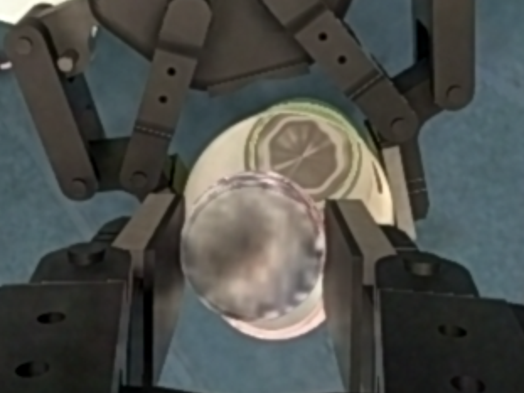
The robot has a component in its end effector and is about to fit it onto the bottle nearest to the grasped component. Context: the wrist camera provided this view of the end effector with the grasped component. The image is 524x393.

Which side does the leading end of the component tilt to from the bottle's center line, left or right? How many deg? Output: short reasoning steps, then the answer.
Leading end at [254, 240]
10 mm back along its center line: [254, 256]
If it were straight, that would be at [252, 256]
The difference has a component of 2.0 px right
At about 5.43 px/mm, that's 2.0 / 5.43 = 0.4 mm
Its rear end leans asin(0.4 / 10) = 2° that way, so its leading end points left
Answer: Left, 2°
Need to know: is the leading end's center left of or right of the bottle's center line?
Left
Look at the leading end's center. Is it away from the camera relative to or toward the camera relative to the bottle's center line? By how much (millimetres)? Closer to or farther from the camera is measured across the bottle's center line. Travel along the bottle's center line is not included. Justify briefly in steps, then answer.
Leading end at [254, 240], bottle at [270, 278]
Gap along the axis ≈ 5.3 mm
Pushed straight on, it lands at [255, 232]
Its miss has a component of 43.6 px toward the camera
Scale that way ≈ 4.78 px/mm
Offset = 43.6 / 4.78 = 9.1 mm
Answer: Toward, 9.1 mm
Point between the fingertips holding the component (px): [253, 258]
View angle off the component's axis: 17°
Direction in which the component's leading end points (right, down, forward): [0.03, -0.03, 1.00]
